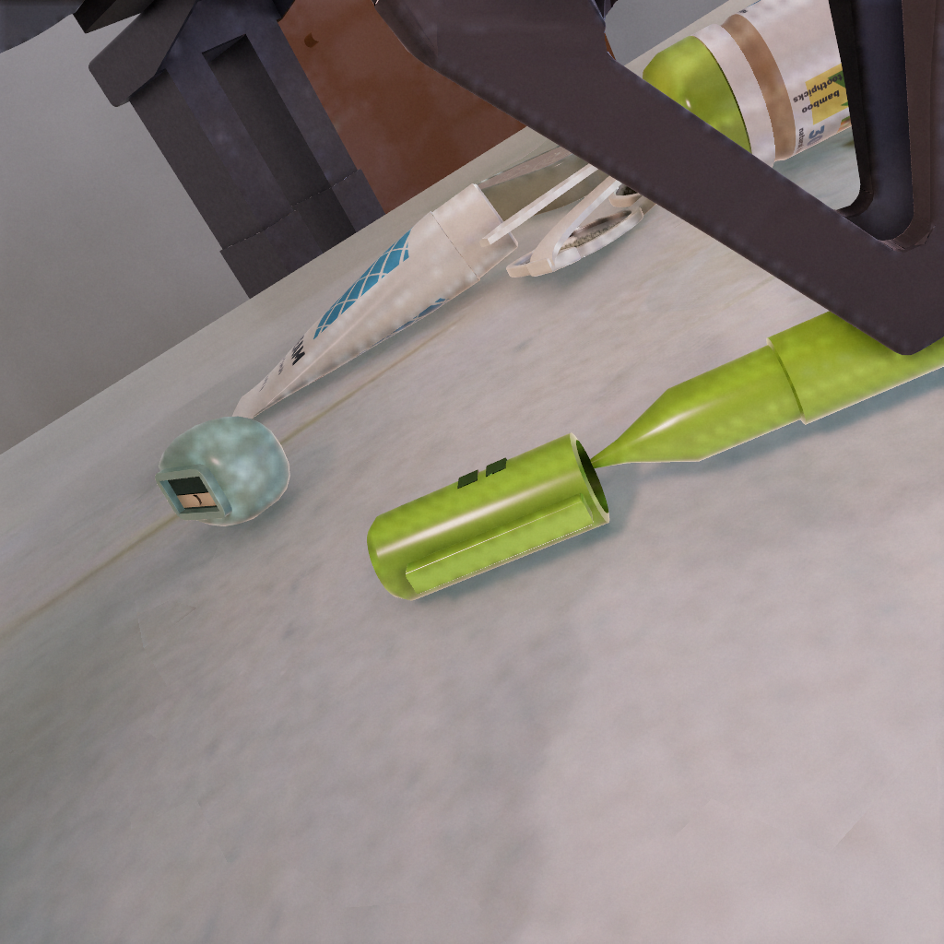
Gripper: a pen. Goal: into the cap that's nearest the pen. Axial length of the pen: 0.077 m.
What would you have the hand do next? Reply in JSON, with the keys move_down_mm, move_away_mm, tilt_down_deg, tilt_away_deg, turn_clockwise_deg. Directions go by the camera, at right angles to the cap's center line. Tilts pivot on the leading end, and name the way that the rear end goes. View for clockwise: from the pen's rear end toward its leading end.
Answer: {"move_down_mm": 1.8, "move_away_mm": 1.0, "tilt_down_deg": 0, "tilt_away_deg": 0, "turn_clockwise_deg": 0}

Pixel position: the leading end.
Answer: (592,463)

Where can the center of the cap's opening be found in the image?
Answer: (592,476)

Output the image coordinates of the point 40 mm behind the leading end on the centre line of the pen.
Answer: (846,355)

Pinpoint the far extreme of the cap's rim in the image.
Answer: (596,474)

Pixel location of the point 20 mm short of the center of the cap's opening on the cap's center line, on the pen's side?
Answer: (713,426)

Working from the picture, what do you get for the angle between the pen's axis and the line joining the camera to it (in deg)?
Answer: 83 degrees

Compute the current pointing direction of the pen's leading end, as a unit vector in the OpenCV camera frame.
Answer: [-0.89, 0.39, 0.25]

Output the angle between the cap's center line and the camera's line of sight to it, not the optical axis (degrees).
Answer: 83 degrees

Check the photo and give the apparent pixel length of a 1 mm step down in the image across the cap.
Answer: 6.4

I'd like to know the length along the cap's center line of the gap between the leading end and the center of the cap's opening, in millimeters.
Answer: 1 mm

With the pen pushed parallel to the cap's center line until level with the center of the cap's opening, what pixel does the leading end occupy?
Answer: (586,466)
